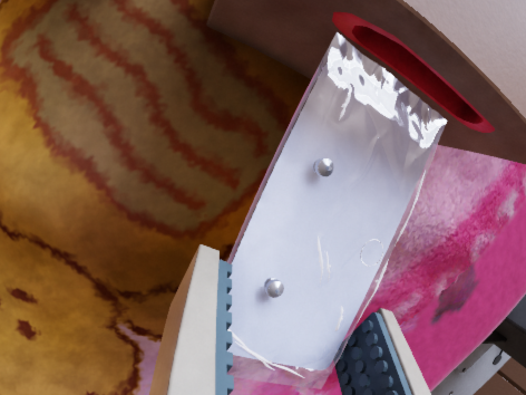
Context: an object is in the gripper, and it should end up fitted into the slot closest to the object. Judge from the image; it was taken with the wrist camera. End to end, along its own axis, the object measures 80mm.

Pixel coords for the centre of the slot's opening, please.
(425, 78)
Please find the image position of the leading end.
(398, 78)
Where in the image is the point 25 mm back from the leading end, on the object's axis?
(356, 170)
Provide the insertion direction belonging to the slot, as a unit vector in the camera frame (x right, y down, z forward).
[0.42, -0.89, -0.17]
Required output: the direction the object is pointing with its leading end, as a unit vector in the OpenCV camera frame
[0.42, -0.90, -0.07]
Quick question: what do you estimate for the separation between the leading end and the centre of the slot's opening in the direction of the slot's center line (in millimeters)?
1.2
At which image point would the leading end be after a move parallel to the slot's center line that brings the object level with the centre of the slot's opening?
(400, 74)
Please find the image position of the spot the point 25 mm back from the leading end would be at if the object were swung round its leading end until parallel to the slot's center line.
(354, 171)
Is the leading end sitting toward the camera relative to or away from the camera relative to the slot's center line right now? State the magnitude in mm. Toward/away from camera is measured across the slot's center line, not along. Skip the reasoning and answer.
4.5 mm away
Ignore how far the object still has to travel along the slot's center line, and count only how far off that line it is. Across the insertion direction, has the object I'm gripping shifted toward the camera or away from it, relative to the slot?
It has shifted away from the camera.
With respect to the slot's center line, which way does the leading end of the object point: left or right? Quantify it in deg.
1° left
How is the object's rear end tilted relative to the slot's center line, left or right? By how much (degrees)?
1° right
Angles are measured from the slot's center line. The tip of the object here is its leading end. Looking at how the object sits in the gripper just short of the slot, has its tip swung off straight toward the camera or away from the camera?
Its tip has swung 6° away from the camera.
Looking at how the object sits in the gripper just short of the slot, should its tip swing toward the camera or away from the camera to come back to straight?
Its tip should swing 6° toward the camera.
